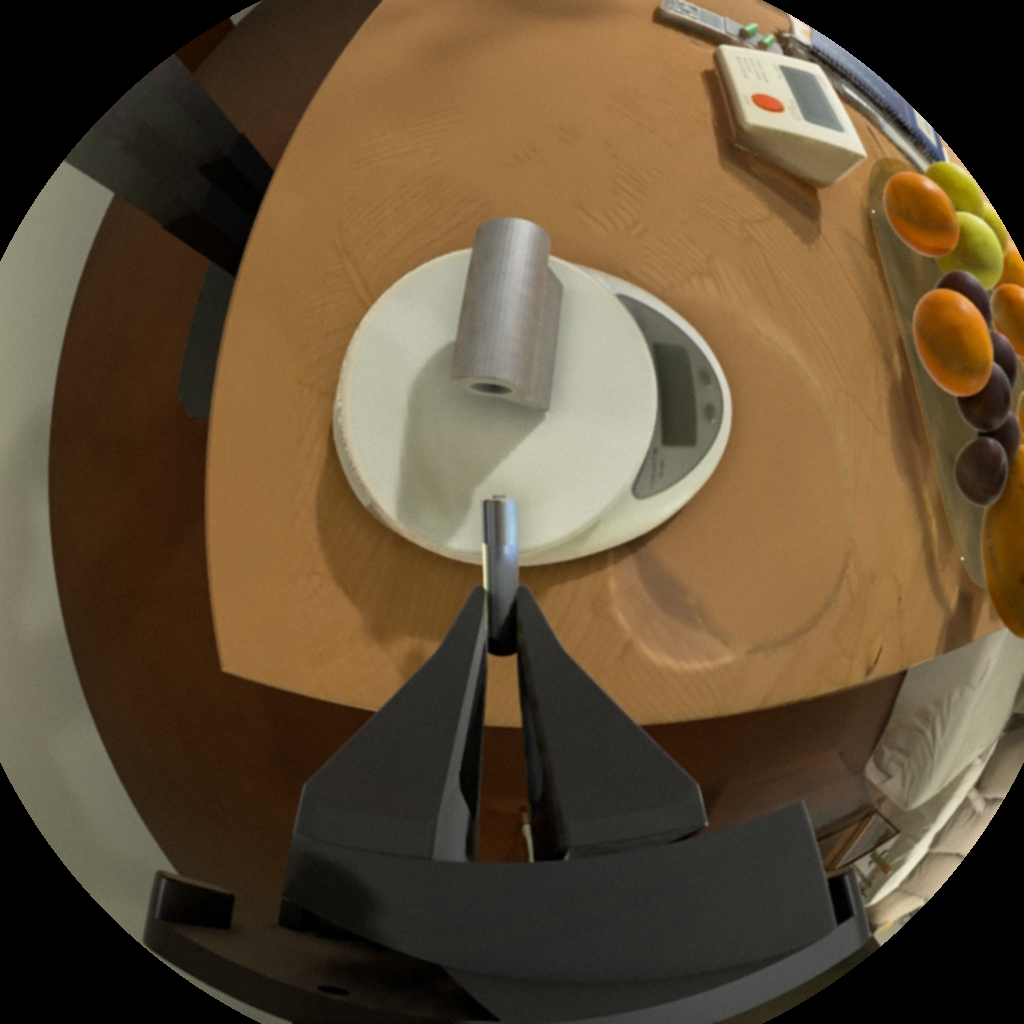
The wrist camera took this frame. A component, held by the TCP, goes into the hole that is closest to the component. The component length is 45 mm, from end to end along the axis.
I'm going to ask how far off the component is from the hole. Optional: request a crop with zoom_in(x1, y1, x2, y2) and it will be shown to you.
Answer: zoom_in(350, 310, 650, 610)
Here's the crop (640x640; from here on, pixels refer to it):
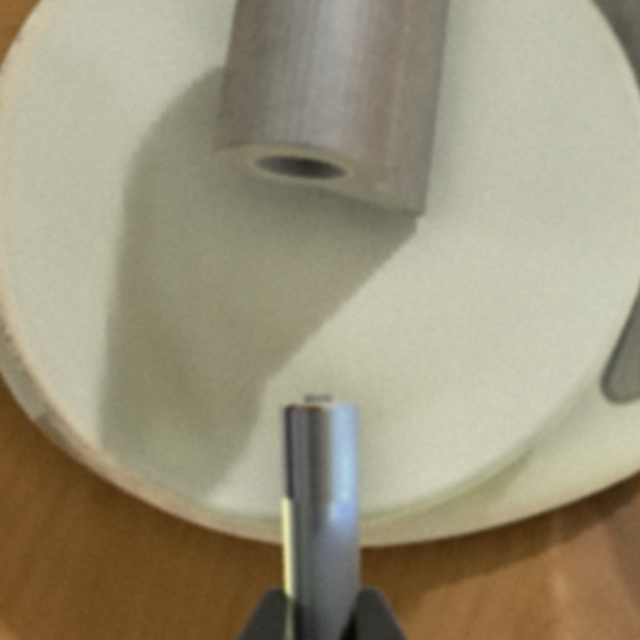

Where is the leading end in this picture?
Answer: (317, 394)

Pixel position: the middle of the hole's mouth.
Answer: (299, 167)

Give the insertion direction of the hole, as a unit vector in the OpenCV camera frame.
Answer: [0.13, -0.99, -0.10]

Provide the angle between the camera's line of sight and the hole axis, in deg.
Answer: 78.3°

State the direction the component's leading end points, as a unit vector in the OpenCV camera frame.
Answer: [-0.01, -0.99, -0.10]

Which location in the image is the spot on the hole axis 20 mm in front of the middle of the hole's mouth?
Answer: (277, 335)

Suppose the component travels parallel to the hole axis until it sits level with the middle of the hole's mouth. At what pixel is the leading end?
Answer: (344, 183)

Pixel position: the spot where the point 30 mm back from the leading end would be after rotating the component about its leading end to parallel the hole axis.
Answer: (290, 622)

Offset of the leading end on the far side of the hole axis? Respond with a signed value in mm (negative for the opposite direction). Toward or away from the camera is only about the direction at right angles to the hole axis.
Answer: 6.1

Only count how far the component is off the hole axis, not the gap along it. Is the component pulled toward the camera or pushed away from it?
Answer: pushed

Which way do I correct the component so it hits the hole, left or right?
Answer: left

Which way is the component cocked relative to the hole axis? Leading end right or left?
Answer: left
